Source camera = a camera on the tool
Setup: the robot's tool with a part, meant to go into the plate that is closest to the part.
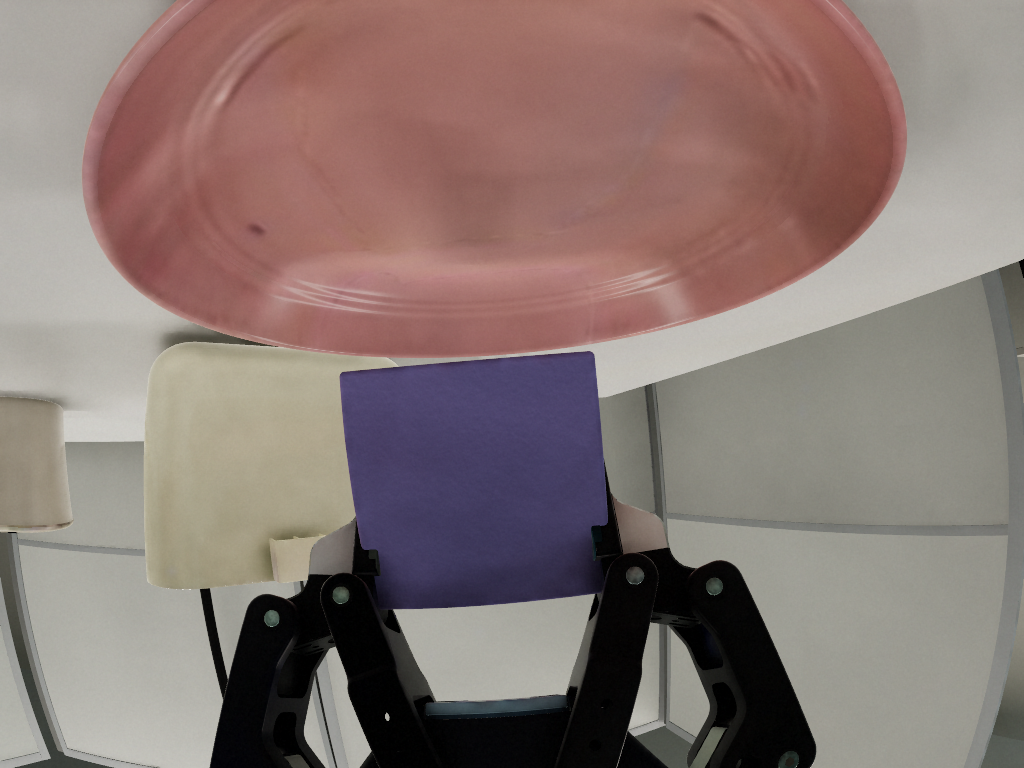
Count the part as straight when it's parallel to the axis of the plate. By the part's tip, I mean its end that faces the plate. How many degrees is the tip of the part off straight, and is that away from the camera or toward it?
9°, toward the camera
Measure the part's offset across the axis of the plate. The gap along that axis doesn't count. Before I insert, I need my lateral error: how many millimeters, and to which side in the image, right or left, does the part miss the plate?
10.7 mm, left
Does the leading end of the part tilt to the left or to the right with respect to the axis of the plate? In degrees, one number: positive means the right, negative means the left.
0
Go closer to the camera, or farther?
Closer.
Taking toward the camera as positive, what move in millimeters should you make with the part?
18.0 mm
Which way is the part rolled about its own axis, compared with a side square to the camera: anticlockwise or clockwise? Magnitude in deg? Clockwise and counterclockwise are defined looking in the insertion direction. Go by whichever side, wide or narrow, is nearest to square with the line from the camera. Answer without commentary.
anticlockwise, 3°
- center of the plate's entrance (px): (504, 275)
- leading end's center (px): (471, 364)
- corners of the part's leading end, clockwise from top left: (337, 372), (595, 350), (562, 360), (391, 374)
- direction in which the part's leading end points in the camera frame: [-0.08, -1.00, -0.01]
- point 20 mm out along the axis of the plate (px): (510, 349)
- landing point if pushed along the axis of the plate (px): (467, 300)
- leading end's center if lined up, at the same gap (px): (510, 347)
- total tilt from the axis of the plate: 9°
